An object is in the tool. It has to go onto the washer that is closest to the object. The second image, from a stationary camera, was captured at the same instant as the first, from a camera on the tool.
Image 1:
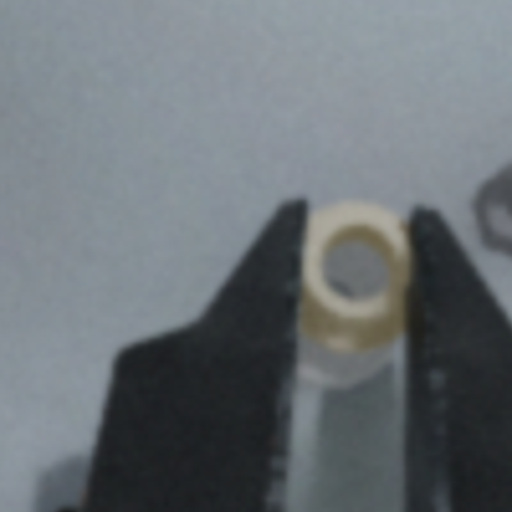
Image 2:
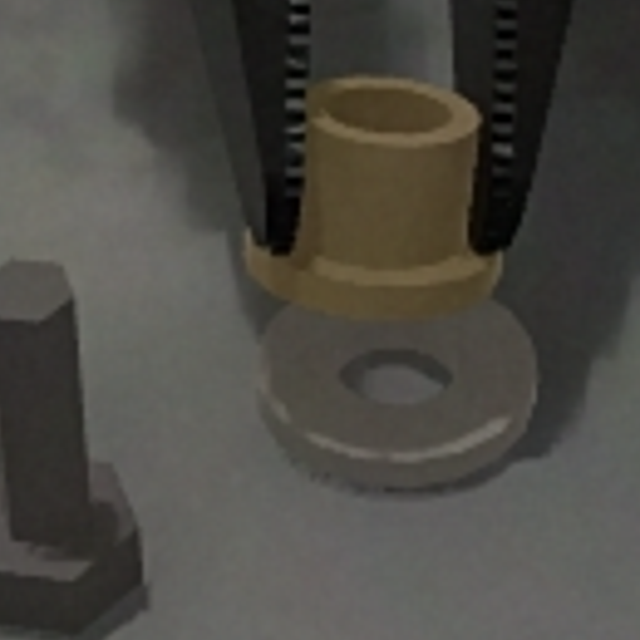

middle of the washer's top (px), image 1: (327, 303)
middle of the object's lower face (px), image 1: (353, 278)
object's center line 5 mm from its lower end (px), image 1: (356, 269)
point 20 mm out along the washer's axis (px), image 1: (359, 215)
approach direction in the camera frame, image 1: [-0.19, 0.58, 0.80]
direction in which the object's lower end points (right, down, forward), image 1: [-0.08, 0.36, 0.93]
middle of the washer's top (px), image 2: (396, 362)
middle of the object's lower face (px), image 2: (371, 264)
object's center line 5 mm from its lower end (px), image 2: (380, 179)
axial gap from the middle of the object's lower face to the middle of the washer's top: 7.0 mm
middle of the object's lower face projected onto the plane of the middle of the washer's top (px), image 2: (368, 361)
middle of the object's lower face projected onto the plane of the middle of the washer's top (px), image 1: (342, 306)
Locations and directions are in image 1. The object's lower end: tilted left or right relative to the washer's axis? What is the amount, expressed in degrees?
right, 1 degree
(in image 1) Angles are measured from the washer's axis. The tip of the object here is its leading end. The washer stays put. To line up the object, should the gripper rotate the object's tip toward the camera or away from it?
Rotate the tip 16° toward the camera.
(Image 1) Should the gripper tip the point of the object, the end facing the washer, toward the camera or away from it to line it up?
Toward the camera
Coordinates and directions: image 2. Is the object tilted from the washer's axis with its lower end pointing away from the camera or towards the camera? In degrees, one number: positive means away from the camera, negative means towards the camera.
-15
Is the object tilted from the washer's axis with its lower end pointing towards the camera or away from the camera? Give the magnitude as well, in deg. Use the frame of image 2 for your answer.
towards, 15 degrees
